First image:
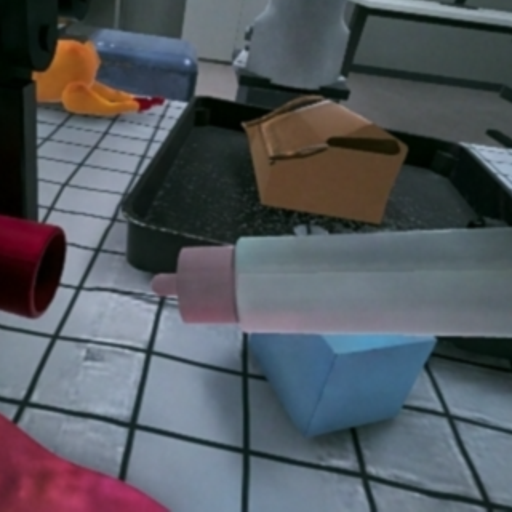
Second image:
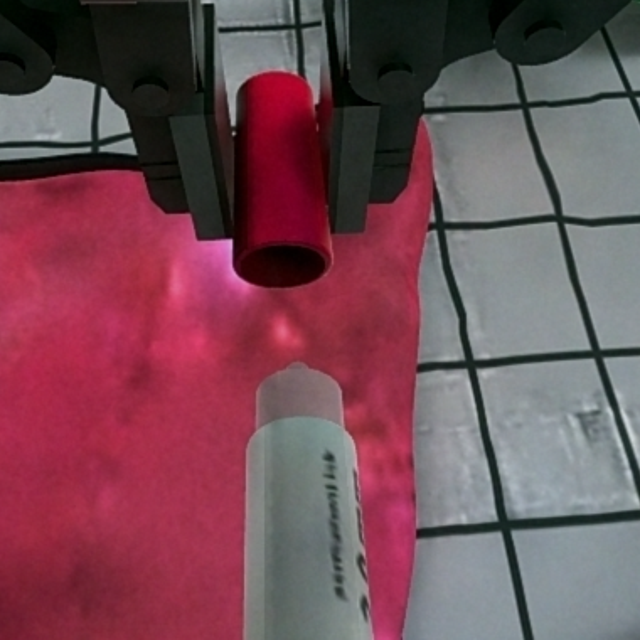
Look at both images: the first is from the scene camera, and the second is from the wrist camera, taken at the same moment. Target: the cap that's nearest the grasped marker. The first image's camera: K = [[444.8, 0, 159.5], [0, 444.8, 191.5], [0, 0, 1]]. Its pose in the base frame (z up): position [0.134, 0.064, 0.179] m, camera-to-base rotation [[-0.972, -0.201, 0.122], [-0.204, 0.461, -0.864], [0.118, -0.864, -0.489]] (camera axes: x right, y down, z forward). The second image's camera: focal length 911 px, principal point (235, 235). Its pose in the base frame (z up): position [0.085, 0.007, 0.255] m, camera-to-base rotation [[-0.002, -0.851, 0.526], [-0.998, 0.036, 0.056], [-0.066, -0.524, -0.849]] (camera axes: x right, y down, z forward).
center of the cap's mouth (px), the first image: (50, 272)
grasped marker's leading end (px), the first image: (151, 285)
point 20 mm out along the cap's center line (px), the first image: (161, 297)
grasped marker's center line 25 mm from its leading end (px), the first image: (302, 283)
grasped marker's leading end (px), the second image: (297, 364)
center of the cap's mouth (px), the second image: (282, 266)
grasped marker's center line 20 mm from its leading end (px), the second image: (301, 477)
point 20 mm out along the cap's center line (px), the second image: (288, 381)
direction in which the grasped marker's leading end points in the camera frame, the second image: [0.02, -0.65, 0.76]
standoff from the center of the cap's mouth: 17.7 mm
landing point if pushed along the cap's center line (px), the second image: (291, 263)
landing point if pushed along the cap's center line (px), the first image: (53, 263)
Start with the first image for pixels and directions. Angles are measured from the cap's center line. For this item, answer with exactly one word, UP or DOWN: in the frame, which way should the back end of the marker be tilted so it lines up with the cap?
DOWN
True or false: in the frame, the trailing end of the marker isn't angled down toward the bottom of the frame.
True
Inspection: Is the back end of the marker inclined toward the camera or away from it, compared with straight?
The back end is inclined 13° toward the camera.
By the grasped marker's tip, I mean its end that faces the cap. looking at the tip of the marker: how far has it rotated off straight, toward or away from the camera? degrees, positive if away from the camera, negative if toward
+13°
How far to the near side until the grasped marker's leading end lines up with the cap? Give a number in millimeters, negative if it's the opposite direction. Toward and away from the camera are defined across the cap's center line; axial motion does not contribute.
0.5
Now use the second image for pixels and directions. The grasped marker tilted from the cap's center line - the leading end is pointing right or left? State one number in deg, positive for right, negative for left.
1
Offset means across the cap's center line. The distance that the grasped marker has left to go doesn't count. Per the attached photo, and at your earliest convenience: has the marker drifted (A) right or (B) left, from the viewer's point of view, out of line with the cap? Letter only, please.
A
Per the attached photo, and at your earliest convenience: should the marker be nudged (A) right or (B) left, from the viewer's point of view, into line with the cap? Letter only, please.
B
